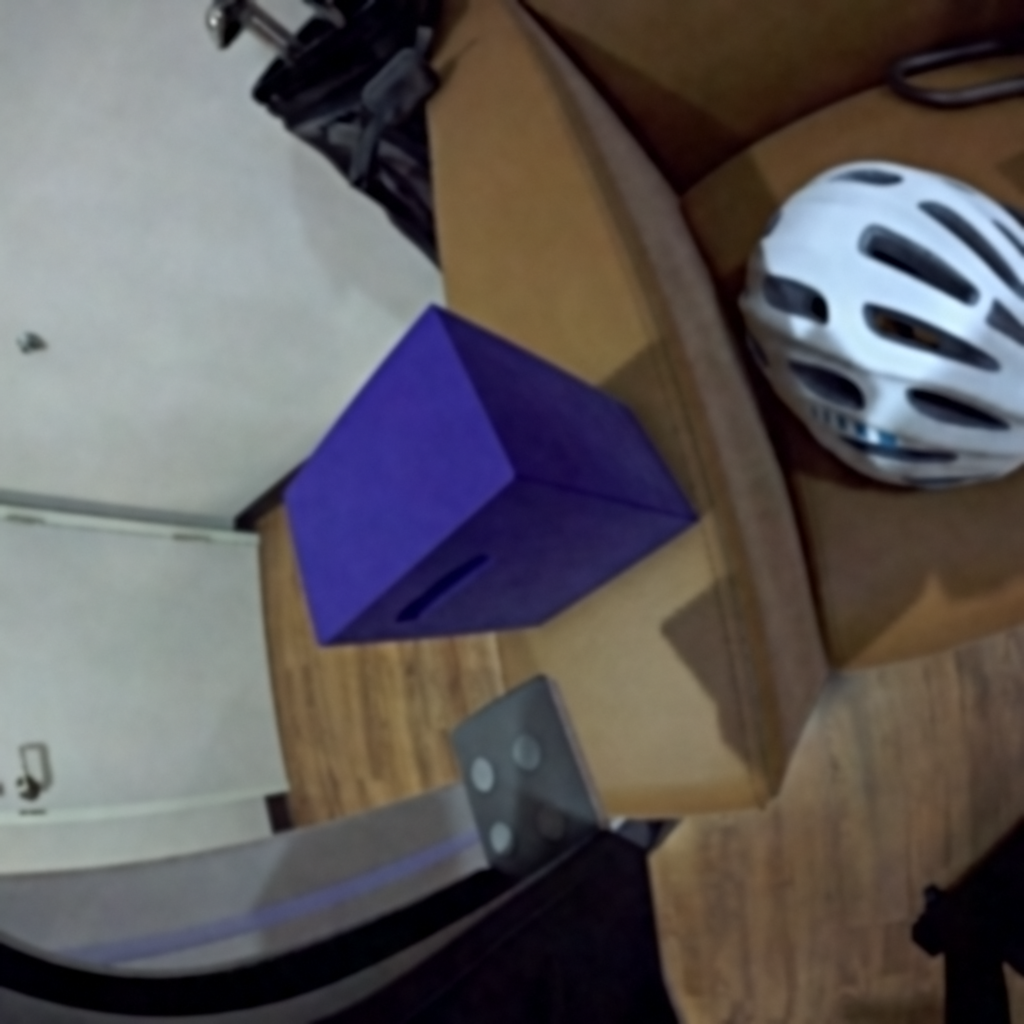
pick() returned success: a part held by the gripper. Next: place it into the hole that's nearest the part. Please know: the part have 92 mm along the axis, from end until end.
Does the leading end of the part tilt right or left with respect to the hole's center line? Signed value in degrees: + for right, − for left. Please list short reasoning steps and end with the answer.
Leading end at (497, 705)
30 mm back along its center line: (539, 833)
If it were straight, that would be at (550, 828)
The difference has a component of 11.9 px left
At about 4.81 px/mm, that's 11.9 / 4.81 = 2.5 mm
Its rear end leans asin(2.5 / 30) = 5° that way, so its leading end points right
Answer: 5
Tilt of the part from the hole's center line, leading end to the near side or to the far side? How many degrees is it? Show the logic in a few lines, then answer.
If it were straight, the part would be seen about 84° from end-on
It's seen about 73° from end-on
Its rear end leans 84 - 73 = 11° to the near side, so its leading end points to the far side
Answer: Far side, 11 degrees
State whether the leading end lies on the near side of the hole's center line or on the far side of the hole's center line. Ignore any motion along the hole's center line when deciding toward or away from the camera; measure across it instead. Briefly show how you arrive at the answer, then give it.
Leading end at (497, 705), hole at (440, 591)
Gap along the axis ≈ 28.6 mm
Pushed straight in, it lands at (452, 591)
Its miss has a component of 4.5 px to the far side
Scale that way ≈ 1.42 px/mm
Offset = 4.5 / 1.42 = 3.2 mm
Answer: Far side
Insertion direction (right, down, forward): [-0.38, -0.83, 0.42]
